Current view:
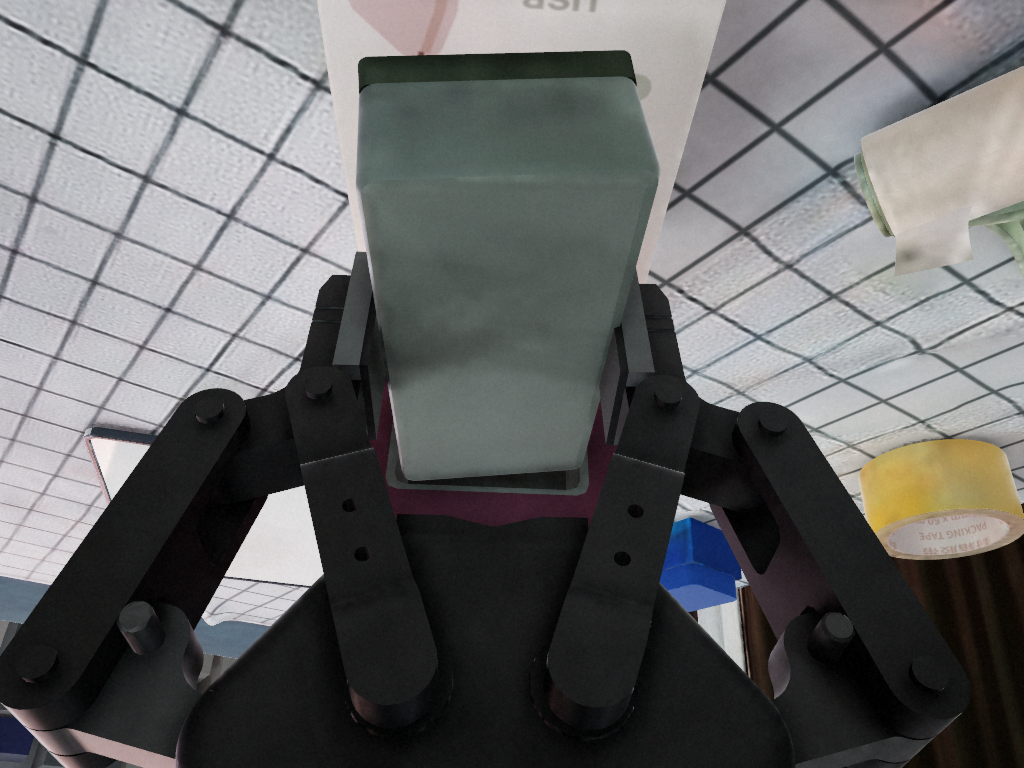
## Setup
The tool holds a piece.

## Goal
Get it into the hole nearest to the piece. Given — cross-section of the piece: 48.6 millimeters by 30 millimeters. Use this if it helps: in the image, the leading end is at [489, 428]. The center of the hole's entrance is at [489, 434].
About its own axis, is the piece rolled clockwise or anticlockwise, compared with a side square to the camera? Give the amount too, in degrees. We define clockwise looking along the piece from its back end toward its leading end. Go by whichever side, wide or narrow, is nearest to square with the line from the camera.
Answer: 7.0° anticlockwise
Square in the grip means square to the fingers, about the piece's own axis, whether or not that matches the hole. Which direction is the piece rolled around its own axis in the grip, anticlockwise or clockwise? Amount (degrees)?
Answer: 5.7° anticlockwise
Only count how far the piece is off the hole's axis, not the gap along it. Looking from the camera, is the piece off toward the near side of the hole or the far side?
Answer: Far side
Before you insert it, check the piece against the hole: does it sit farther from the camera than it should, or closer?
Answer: Farther
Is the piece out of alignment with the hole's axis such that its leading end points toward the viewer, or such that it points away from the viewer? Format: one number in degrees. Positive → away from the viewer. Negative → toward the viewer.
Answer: -0.2
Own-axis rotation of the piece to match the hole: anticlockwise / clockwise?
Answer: Clockwise
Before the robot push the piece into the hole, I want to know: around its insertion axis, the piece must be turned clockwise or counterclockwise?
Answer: Clockwise
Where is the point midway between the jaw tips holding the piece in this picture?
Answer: [494, 299]
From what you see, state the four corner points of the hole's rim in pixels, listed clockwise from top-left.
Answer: [404, 382], [578, 390], [580, 490], [394, 483]
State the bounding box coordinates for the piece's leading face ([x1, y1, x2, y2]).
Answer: [402, 378, 580, 483]
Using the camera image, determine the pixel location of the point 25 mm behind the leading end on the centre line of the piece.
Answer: [491, 381]
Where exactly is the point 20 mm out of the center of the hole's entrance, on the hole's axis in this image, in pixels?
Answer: [491, 398]
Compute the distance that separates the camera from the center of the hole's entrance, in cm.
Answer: 23.0 cm
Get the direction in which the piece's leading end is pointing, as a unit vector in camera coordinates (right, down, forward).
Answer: [-0.04, 0.52, 0.86]
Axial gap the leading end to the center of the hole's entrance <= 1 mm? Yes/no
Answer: Yes
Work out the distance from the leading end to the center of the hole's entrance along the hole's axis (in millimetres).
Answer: 0.5
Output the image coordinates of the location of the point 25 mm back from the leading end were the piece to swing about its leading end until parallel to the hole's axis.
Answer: [491, 382]
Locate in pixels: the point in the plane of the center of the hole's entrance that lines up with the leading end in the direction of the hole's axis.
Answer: [489, 429]
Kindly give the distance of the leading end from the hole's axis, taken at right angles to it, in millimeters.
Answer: 1.7
